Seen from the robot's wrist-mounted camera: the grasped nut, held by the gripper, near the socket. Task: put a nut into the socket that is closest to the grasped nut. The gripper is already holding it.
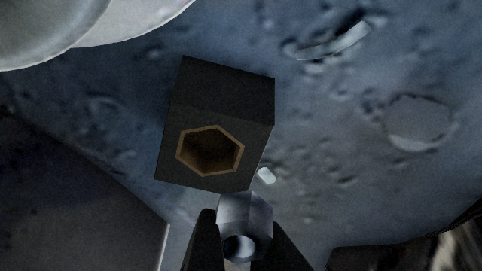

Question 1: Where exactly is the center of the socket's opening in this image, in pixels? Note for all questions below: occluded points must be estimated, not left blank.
(209, 151)

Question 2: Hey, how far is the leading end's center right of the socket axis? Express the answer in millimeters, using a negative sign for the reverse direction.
11.2

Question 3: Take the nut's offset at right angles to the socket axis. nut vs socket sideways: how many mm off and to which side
11.2 mm, right

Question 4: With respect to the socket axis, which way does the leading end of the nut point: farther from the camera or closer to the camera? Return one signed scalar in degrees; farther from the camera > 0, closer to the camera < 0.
5

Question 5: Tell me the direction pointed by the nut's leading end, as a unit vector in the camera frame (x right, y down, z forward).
[0.08, -0.57, 0.82]

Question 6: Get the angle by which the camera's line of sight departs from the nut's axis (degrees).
44

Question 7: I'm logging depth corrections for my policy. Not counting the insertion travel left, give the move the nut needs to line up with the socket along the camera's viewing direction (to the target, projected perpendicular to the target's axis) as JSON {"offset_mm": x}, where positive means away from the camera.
{"offset_mm": -7.0}

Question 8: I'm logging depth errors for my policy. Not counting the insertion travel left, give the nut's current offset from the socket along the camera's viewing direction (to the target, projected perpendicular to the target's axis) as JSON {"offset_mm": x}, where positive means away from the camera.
{"offset_mm": 7.0}

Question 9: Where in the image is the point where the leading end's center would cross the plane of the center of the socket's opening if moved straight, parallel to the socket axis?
(245, 173)

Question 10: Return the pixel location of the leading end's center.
(243, 212)

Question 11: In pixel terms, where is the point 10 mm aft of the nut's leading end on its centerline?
(240, 239)
